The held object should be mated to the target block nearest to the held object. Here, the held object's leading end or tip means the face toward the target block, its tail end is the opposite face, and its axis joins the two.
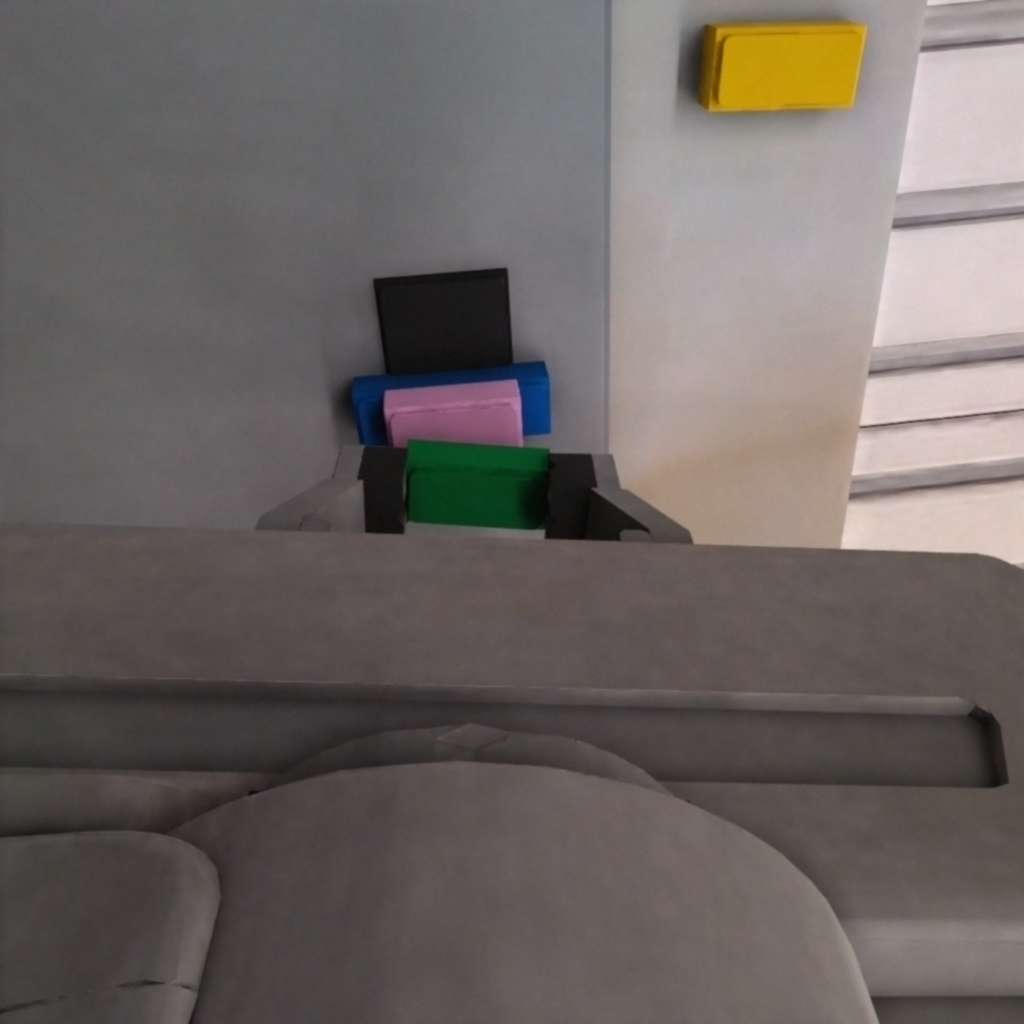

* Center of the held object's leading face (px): (477, 473)
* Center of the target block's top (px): (455, 436)
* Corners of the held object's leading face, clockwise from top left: (408, 438), (550, 448), (542, 506), (406, 497)
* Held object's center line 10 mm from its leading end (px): (476, 498)
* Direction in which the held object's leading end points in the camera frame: [-0.01, -0.58, 0.82]
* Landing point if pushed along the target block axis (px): (474, 450)
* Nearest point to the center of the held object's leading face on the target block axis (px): (457, 459)
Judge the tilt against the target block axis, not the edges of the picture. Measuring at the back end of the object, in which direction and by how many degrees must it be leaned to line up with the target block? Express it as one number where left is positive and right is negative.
-5°
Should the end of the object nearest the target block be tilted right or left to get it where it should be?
left
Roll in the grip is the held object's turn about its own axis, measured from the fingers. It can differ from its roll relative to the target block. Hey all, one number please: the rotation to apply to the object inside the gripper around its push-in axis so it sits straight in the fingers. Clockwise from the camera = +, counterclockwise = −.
-2°
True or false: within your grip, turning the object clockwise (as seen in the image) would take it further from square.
True
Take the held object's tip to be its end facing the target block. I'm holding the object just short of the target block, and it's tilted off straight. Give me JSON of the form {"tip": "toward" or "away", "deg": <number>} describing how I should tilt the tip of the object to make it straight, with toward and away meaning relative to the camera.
{"tip": "away", "deg": 2}
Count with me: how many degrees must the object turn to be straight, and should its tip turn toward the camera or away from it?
2 degrees, away from the camera.
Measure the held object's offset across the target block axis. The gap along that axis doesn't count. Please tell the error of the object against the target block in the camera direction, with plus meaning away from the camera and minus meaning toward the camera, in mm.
+4.2 mm
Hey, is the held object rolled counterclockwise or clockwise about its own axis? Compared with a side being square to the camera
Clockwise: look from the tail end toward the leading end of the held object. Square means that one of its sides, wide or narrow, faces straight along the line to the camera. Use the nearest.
Clockwise
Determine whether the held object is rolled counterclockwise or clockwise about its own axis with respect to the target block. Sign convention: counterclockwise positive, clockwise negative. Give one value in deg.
-8
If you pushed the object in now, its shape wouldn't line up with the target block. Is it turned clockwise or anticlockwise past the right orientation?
It's turned clockwise past it.
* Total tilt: 5°
